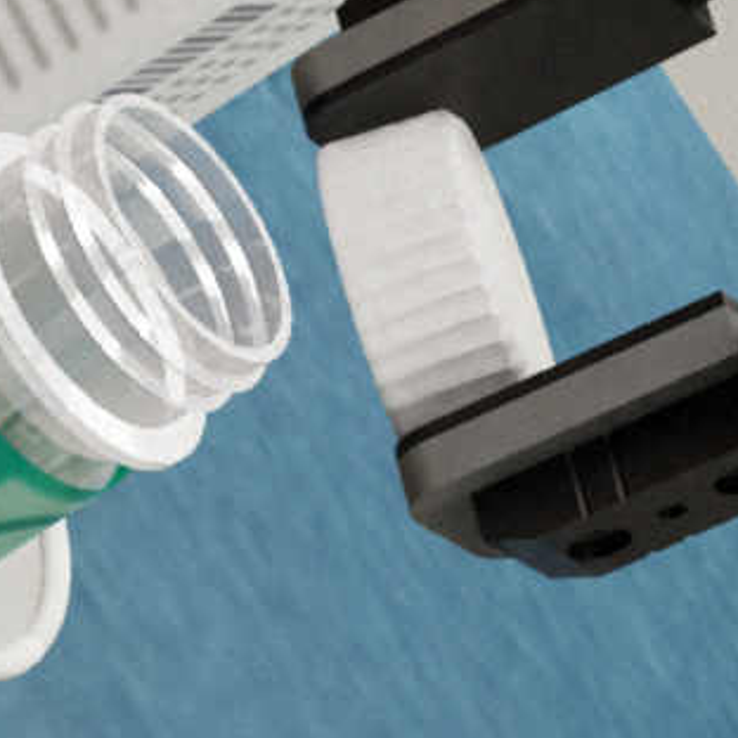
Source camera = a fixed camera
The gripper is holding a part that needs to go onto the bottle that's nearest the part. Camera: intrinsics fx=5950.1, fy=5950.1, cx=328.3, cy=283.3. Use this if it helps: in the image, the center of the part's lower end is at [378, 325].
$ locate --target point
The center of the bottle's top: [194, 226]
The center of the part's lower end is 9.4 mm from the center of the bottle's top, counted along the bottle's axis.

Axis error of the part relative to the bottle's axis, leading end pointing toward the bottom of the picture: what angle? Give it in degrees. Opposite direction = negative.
-14
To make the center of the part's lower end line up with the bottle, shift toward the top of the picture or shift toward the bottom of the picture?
up
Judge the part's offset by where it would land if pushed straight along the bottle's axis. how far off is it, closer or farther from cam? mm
farther, 3.6 mm
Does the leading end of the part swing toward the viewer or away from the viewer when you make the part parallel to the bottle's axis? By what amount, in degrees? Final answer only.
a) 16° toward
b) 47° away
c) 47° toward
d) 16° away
d
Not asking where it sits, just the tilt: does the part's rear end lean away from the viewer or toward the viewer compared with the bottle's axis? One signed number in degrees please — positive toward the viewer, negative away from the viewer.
-16
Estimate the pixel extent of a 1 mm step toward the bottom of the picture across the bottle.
10.2
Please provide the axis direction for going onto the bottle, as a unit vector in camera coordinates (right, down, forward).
[-0.78, 0.49, 0.39]
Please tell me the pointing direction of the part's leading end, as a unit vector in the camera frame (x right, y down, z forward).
[-0.94, 0.31, 0.12]
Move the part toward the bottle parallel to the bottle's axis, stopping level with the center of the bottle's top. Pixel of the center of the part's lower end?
[303, 372]
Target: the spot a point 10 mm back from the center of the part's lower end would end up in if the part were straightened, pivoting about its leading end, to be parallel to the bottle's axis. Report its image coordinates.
[458, 275]
